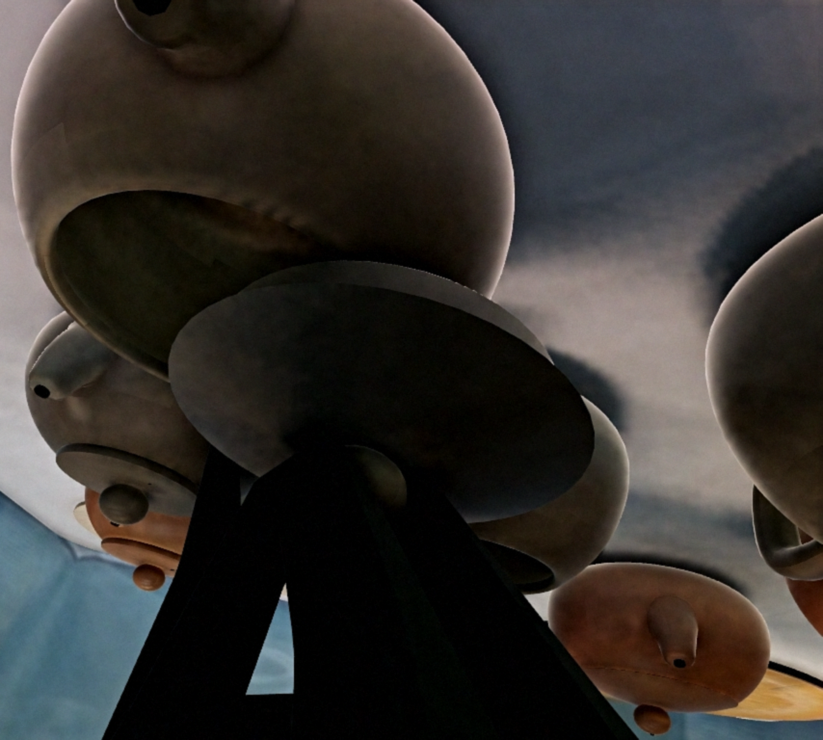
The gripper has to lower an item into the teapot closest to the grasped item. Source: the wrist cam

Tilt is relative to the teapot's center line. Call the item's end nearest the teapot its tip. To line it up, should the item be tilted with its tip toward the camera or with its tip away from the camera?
Tilt it 5° with its tip toward the camera.
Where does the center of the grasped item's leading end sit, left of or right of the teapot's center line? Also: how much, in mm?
Right, 24.9 mm
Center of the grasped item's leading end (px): (379, 383)
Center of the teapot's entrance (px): (224, 322)
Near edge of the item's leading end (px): (440, 272)
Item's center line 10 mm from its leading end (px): (366, 441)
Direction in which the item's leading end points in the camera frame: [0.23, -0.79, 0.57]
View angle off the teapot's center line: 59°
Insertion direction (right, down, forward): [0.24, -0.83, 0.50]
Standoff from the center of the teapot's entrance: 3.7 mm
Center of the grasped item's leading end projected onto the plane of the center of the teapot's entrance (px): (384, 362)
